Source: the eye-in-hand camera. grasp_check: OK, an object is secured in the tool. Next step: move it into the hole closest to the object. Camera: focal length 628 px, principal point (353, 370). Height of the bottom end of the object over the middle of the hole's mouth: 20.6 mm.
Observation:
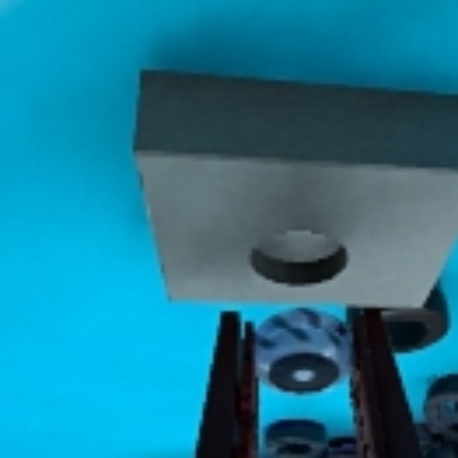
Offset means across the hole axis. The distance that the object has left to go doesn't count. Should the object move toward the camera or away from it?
away
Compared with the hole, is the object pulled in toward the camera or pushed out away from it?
Pulled in
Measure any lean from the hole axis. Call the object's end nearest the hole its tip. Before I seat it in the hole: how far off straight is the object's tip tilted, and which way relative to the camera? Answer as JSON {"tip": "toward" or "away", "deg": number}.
{"tip": "away", "deg": 12}
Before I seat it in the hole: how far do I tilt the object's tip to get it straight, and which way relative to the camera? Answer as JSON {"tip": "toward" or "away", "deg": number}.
{"tip": "toward", "deg": 12}
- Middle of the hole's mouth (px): (299, 260)
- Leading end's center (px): (301, 331)
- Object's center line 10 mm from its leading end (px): (303, 367)
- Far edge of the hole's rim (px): (300, 285)
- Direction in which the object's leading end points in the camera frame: [-0.08, -0.82, 0.56]
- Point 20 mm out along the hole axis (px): (301, 334)
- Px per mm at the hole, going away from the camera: 2.2
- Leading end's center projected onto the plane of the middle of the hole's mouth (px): (299, 254)
